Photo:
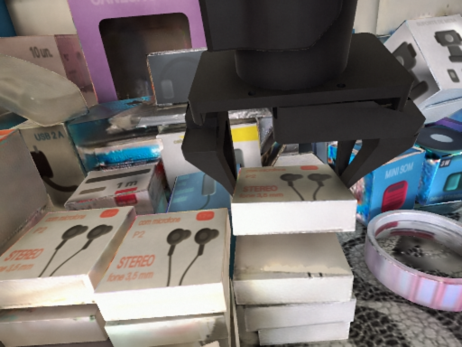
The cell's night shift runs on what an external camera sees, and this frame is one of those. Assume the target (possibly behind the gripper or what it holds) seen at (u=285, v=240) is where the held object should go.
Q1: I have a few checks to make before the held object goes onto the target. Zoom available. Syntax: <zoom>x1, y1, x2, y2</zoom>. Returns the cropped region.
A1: <zoom>210, 90, 410, 290</zoom>
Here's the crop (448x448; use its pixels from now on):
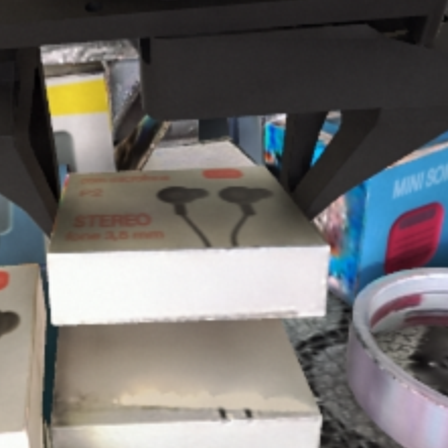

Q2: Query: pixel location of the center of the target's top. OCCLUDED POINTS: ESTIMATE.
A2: (169, 336)

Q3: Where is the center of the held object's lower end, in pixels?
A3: (173, 266)

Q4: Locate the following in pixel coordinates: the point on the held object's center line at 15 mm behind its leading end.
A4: (172, 225)

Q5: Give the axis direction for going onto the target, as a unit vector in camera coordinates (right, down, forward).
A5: [0.13, 0.89, 0.44]

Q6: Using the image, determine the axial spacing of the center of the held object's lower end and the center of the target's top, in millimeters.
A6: 17.7

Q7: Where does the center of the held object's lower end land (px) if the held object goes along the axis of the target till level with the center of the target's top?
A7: (175, 308)

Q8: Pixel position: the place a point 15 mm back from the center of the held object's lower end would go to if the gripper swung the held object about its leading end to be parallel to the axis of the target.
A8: (171, 228)

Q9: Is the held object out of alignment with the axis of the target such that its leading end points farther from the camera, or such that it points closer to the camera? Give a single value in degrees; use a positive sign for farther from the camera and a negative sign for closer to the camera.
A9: -8

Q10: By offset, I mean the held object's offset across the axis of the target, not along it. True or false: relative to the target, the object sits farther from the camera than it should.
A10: True

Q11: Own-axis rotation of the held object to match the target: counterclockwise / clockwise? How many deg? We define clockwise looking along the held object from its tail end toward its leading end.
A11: 1° counterclockwise

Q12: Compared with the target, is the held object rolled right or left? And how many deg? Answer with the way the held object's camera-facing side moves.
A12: 1° left

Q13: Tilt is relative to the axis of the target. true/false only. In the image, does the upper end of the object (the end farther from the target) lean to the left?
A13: false
